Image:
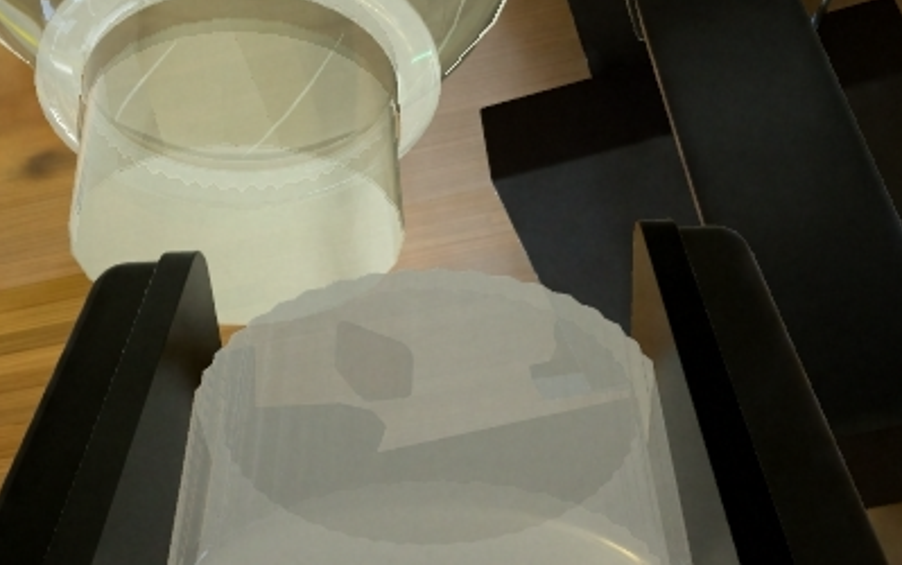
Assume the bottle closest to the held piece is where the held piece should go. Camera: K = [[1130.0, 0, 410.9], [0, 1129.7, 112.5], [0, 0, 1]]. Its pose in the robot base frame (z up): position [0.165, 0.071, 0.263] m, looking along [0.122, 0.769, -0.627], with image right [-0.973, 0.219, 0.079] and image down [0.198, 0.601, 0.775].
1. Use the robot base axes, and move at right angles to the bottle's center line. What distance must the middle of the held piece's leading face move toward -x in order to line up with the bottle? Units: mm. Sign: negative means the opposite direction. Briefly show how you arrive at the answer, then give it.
Move to the right ≈ -12.2 mm, along [-0.97, 0.26, 0.00]
Move further from the camera ≈ 3.4 mm, along [0.26, 0.97, 0.00]
x: -12.2 × -0.97 + 3.4 × 0.26 = 12.7 mm
So: -12.7
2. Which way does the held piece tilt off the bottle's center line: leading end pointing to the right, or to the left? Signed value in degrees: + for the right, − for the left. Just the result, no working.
5
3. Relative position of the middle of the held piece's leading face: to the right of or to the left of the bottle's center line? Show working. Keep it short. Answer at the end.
Leading end at (429, 431), bottle at (239, 245)
Gap along the axis ≈ 16.3 mm
Pushed straight on, it lands at (409, 211)
Its miss has a component of 170.3 px to the right
Scale that way ≈ 13.99 px/mm
Offset = 170.3 / 13.99 = 12.2 mm
So: Right
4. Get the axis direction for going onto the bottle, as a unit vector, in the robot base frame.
[0.00, 0.00, -1.00]
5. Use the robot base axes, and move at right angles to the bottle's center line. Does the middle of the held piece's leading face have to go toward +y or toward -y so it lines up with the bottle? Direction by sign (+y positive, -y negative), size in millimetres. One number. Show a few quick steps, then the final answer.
Move to the right ≈ -12.2 mm, along [-0.97, 0.26, 0.00]
Move further from the camera ≈ 3.4 mm, along [0.26, 0.97, 0.00]
y: -12.2 × 0.26 + 3.4 × 0.97 = 0.1 mm
So: 0.1
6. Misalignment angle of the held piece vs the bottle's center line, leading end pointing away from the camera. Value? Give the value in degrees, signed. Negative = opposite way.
13
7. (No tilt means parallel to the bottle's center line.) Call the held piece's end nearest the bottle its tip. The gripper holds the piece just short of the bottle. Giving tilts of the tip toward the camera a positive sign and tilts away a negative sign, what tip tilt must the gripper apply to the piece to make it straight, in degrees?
+13°
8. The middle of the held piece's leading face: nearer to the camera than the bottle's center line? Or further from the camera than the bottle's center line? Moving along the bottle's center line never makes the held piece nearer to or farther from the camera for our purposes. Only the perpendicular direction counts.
Nearer
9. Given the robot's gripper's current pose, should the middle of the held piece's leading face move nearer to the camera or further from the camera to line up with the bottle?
Further
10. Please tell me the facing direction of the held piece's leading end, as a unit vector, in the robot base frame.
[-0.03, 0.23, -0.97]
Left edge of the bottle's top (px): (69, 253)
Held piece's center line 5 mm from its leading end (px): (430, 502)
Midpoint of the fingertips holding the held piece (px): (430, 354)
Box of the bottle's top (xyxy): [70, 145, 404, 326]
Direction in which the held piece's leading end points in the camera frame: [0.00, -0.62, 0.79]
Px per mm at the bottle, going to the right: 13.9
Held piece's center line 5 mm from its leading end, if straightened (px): (437, 511)
